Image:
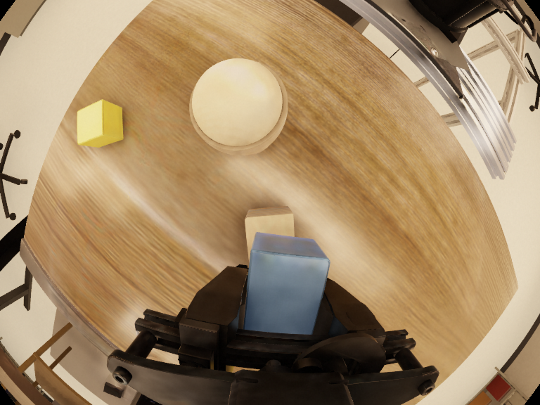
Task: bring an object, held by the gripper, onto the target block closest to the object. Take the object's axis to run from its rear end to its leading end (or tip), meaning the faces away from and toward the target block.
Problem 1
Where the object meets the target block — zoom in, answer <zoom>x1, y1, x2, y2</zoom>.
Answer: <zoom>160, 175, 390, 405</zoom>
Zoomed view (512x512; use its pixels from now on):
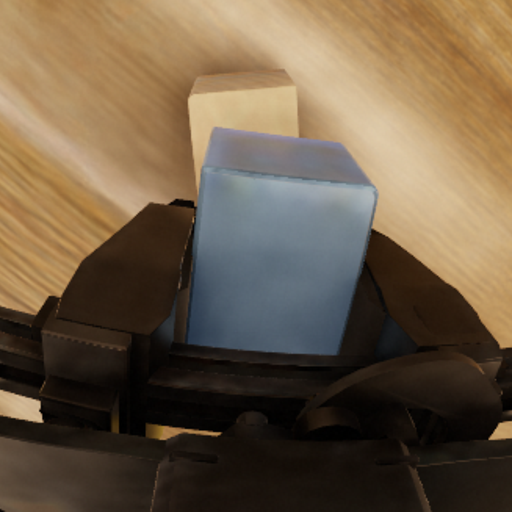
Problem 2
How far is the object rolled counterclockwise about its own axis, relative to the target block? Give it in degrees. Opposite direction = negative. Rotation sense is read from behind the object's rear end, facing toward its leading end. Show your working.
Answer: Across its leading end, its midline runs from (197, 248) to (324, 261)
Matched to the target block, that would run from (198, 259) to (325, 250)
So it's rolled about 11° clockwise
=> -11
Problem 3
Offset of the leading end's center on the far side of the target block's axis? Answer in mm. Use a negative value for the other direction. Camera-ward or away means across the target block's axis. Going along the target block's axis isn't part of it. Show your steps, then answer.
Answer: Leading end at (261, 255), target block at (249, 194)
Gap along the axis ≈ 26.2 mm
Pushed straight on, it lands at (257, 210)
Its miss has a component of 16.6 px farther from the camera
Scale that way ≈ 3.19 px/mm
Offset = 16.6 / 3.19 = 5.2 mm
=> 5.2
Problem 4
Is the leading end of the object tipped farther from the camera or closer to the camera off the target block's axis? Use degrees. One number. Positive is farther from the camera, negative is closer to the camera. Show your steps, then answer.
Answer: If it were straight, the object would be seen about 30° from end-on
It's seen about 28° from end-on
Its rear end leans 30 - 28 = 2° closer to the camera, so its leading end points farther from the camera
=> 2
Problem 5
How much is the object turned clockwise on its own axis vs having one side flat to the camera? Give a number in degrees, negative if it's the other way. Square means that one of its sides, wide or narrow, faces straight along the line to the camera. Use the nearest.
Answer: 12
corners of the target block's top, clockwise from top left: (186, 92), (297, 84), (304, 279), (206, 287)
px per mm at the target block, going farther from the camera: 3.2
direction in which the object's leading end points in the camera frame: [0.00, -0.09, 1.00]
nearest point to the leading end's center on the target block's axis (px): (252, 237)
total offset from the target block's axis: 5.5 mm
